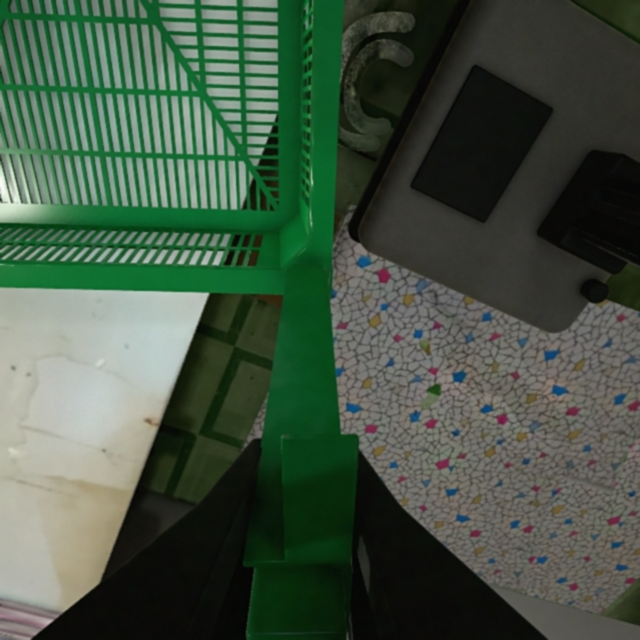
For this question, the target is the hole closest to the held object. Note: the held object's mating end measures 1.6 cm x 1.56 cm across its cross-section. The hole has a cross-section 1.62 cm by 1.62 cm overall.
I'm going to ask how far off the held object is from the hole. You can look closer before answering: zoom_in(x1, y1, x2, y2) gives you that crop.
zoom_in(260, 220, 370, 330)
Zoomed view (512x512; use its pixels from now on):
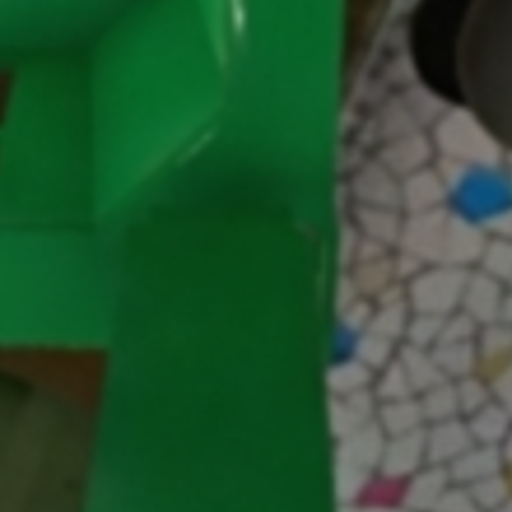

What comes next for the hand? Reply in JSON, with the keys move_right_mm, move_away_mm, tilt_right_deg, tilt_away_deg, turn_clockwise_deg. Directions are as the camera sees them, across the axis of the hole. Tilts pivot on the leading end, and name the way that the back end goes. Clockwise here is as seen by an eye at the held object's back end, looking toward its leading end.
{"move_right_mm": 3.2, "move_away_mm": 4.6, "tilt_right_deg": 0, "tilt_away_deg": -1, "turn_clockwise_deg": 1}
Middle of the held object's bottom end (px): [223, 272]
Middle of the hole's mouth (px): [252, 293]
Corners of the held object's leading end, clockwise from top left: [150, 203], [296, 204], [294, 340], [152, 339]
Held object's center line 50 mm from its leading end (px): [217, 479]
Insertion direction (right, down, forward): [-0.01, -0.42, 0.91]
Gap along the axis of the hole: 6.1 mm
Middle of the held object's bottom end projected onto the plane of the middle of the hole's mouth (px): [224, 253]
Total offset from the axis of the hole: 5.6 mm
